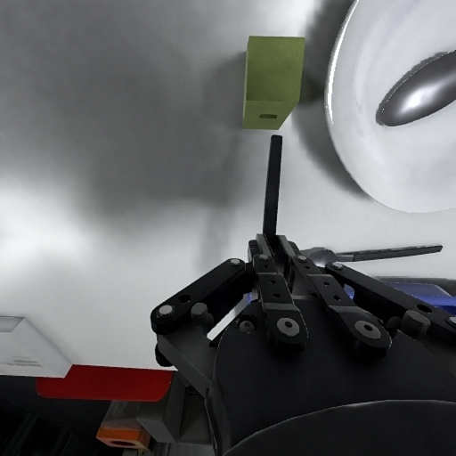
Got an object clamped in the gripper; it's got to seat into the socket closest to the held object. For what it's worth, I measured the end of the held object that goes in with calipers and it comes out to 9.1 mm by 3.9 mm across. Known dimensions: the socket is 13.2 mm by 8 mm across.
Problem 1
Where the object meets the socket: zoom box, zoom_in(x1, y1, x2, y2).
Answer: zoom_in(200, 80, 300, 180)
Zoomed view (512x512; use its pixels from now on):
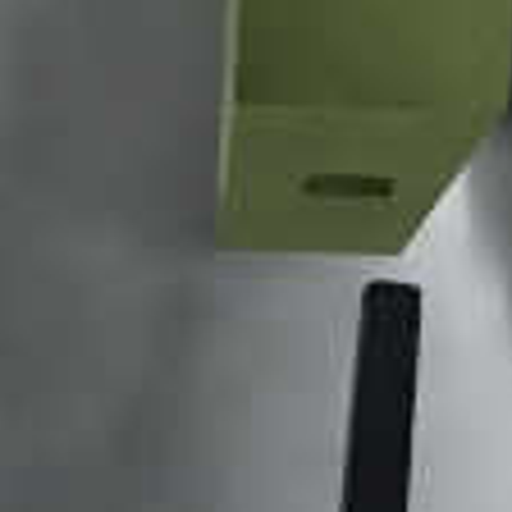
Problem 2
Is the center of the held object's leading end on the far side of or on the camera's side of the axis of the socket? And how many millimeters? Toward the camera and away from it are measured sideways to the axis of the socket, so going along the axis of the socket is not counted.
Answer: 3.5 mm to the far side
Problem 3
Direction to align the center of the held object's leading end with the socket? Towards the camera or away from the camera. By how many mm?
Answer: 3.5 mm towards
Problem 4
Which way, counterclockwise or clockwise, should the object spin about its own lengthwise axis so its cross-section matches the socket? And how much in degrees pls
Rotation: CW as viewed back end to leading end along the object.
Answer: Can't tell exactly from this view: somewhere between 1 deg counterclockwise and 35 deg counterclockwise. A closer look or another angle would help.
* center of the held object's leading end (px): [393, 281]
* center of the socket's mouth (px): [348, 185]
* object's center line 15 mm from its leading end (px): [384, 390]
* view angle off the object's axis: 76 deg
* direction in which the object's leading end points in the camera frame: [0.04, -0.98, -0.19]
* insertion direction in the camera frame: [0.04, -0.98, -0.18]
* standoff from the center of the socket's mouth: 11.8 mm
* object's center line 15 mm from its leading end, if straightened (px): [384, 390]
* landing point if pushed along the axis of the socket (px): [400, 193]
